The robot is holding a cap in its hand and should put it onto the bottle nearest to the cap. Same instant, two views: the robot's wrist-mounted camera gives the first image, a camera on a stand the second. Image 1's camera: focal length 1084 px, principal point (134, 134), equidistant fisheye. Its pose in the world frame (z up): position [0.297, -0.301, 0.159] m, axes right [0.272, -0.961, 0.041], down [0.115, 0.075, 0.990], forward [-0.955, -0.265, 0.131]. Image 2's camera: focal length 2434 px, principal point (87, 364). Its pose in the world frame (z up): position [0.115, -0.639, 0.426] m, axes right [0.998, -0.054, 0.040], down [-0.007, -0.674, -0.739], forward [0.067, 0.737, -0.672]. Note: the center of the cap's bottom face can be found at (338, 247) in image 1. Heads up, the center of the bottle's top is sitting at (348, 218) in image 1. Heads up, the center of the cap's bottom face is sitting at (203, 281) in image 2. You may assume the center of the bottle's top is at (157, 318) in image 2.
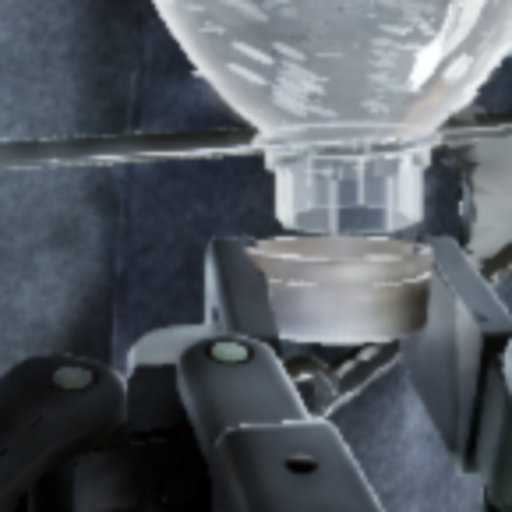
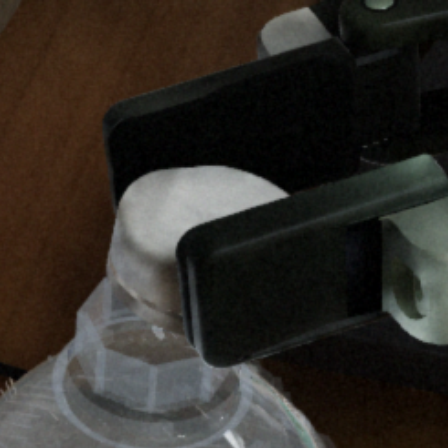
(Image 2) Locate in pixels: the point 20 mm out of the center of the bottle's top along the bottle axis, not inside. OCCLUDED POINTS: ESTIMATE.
(165, 210)
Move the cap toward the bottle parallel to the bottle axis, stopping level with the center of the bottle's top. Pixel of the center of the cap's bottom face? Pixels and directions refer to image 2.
(202, 294)
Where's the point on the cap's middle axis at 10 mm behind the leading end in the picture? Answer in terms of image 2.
(214, 225)
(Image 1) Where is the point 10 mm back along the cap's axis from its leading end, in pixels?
(337, 313)
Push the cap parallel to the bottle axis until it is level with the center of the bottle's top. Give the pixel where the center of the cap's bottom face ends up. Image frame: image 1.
(338, 230)
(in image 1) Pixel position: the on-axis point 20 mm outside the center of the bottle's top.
(348, 339)
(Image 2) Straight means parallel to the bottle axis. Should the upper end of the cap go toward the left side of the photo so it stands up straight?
Yes
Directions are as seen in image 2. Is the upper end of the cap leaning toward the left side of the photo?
No
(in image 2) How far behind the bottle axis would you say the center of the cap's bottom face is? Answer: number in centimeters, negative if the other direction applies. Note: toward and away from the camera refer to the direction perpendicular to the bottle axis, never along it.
+0.6
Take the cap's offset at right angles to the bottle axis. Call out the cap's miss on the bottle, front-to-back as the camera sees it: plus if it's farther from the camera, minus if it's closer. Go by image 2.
+6 mm
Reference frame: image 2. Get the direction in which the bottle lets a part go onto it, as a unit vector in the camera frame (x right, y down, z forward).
[-0.04, 0.74, 0.67]
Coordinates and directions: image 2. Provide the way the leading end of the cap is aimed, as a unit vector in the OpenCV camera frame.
[-0.12, 0.78, 0.61]
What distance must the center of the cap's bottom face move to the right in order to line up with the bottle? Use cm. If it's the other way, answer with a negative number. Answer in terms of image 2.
-0.6
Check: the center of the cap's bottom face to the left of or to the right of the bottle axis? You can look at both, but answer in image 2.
Right
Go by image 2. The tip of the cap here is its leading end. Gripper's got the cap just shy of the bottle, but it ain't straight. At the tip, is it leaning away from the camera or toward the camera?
Toward
